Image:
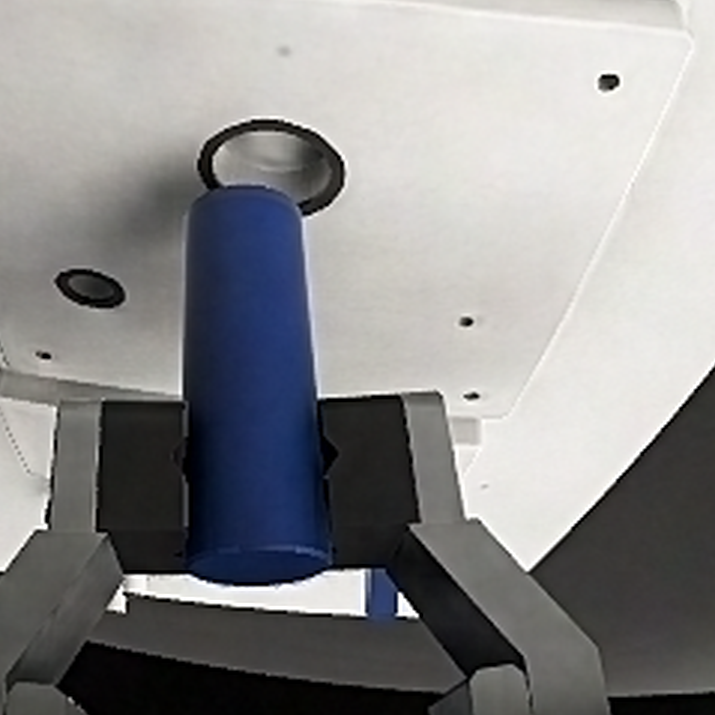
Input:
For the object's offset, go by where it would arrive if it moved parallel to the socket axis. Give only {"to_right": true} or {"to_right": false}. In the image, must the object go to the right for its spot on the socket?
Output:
{"to_right": true}
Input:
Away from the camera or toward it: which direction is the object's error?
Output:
Toward the camera.
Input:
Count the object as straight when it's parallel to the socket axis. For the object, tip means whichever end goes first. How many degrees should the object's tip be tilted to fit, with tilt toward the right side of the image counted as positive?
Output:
7°
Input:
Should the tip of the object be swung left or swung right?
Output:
It should be swung right.
